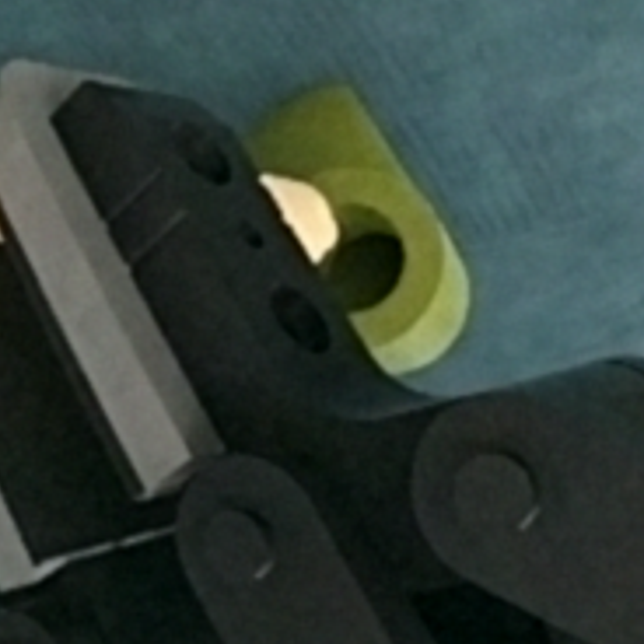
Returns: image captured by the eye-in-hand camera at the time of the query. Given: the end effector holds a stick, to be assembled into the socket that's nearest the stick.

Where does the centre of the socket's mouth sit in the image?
(349, 258)
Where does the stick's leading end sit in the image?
(325, 232)
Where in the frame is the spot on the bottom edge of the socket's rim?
(350, 313)
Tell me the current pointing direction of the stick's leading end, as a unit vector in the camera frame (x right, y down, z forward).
[0.58, 0.18, 0.79]
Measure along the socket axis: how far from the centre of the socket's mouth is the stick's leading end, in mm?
Can't tell exactly when looking along the axis: probably 6 to 24 mm. A side view would settle it.
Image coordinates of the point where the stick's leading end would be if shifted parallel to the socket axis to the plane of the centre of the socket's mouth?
(349, 256)
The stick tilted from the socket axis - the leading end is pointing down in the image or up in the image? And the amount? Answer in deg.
Can't tell exactly from this view: somewhere between 16° up and 13° down. A closer look or another angle would help.
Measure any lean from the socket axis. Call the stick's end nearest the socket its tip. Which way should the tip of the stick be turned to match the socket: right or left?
Left
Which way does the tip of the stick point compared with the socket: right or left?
Right
